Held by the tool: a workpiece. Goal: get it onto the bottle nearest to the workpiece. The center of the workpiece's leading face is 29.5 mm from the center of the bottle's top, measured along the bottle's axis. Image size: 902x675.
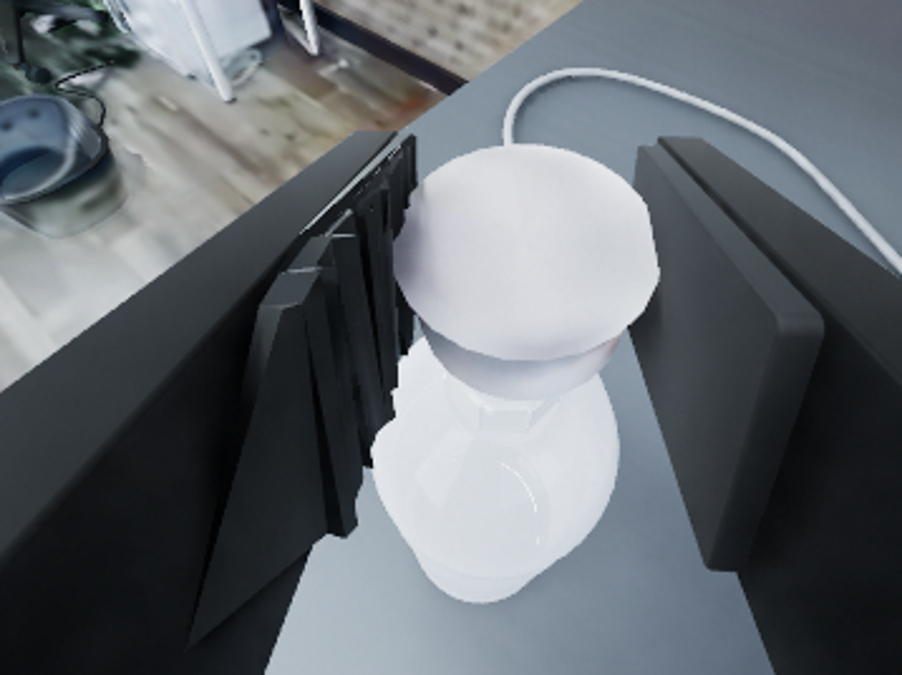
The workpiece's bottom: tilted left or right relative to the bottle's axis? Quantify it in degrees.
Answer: right, 3.3°

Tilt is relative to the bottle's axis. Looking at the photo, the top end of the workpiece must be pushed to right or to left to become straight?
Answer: right

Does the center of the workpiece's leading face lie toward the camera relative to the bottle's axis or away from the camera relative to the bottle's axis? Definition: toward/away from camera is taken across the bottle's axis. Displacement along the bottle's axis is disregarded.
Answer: toward

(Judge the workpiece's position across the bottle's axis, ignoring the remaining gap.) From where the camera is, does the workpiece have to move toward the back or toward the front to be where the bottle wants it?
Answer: back

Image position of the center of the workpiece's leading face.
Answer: (521, 300)

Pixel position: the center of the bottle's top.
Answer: (507, 350)

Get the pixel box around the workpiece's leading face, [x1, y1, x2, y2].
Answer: [418, 221, 624, 401]

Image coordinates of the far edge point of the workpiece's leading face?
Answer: (533, 222)

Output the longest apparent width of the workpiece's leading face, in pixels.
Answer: 206 px

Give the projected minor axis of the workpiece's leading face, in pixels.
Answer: 179 px

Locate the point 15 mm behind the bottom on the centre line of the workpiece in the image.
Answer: (524, 242)

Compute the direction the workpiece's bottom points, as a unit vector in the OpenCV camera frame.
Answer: [0.02, 0.62, 0.79]

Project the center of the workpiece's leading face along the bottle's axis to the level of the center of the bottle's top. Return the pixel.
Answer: (507, 376)

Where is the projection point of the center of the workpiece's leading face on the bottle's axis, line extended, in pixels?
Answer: (520, 271)

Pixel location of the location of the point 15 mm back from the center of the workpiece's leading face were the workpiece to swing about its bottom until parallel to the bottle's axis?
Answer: (531, 242)
